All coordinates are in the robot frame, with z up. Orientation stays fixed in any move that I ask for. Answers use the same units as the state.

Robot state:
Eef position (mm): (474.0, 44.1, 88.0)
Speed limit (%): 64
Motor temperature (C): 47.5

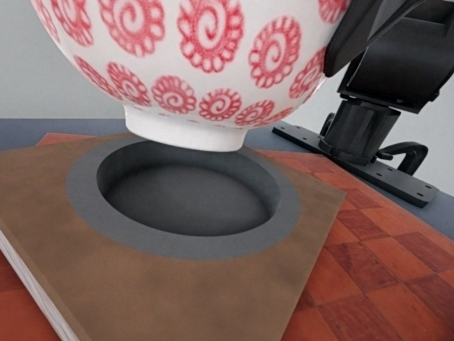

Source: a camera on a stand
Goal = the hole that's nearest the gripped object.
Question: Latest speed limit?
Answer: 64%
